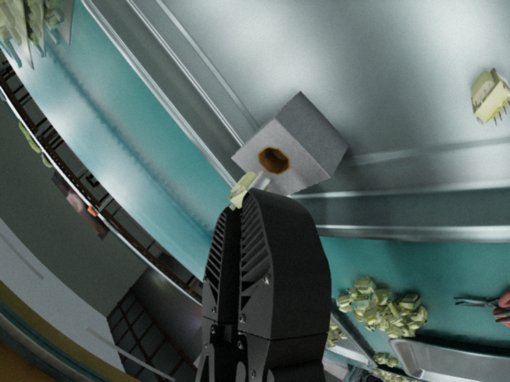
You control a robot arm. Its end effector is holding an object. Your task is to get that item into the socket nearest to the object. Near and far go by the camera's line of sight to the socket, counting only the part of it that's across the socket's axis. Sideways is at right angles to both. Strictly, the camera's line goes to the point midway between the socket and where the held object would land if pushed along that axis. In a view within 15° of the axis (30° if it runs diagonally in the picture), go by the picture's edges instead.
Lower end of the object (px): (257, 180)
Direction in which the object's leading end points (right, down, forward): [0.51, -0.66, 0.55]
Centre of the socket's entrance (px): (273, 161)
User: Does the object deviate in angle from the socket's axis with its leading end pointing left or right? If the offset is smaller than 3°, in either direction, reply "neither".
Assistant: neither
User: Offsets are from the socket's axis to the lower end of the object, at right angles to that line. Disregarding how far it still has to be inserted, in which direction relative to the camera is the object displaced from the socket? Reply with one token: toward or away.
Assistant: away
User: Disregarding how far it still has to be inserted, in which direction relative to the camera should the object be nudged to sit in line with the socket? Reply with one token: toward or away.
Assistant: toward
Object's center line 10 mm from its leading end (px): (246, 193)
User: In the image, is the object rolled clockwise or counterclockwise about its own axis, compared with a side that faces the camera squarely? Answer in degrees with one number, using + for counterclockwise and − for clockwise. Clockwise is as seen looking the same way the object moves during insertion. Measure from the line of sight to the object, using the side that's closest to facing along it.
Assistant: -11
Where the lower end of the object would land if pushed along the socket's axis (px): (272, 162)
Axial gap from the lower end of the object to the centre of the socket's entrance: 14.6 mm
